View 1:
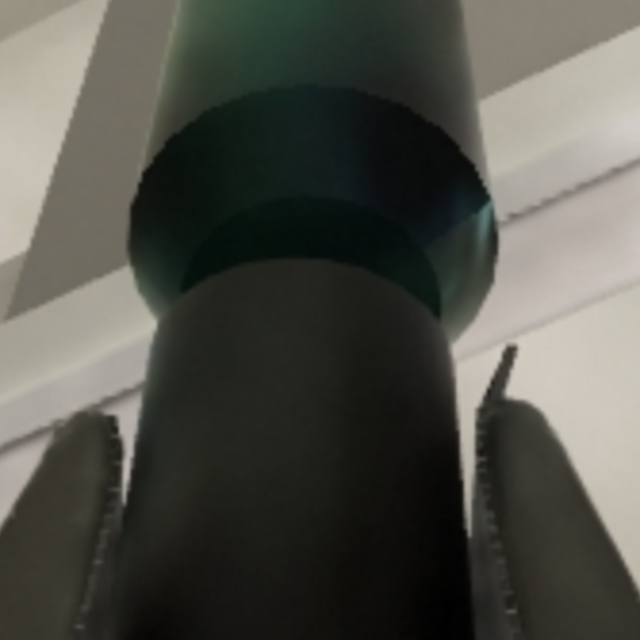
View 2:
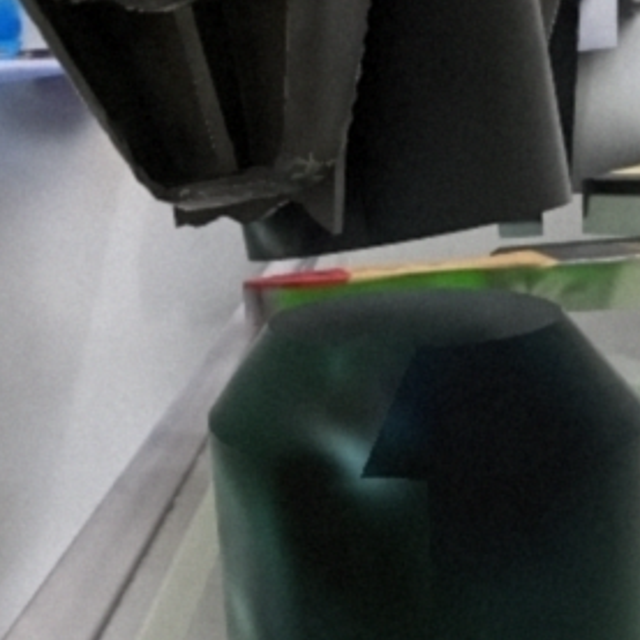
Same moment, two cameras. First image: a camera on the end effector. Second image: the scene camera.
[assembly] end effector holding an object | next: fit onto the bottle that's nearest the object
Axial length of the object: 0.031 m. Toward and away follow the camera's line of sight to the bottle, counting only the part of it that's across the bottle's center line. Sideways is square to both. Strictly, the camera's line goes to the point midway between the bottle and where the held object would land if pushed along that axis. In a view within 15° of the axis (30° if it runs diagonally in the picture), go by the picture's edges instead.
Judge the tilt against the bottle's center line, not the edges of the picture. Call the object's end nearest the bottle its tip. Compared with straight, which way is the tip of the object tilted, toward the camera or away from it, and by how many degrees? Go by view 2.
Toward the camera, 4°
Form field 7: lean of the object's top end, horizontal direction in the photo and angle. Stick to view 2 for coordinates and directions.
Left, 7°
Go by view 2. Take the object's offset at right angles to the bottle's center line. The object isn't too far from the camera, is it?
Yes, it is.
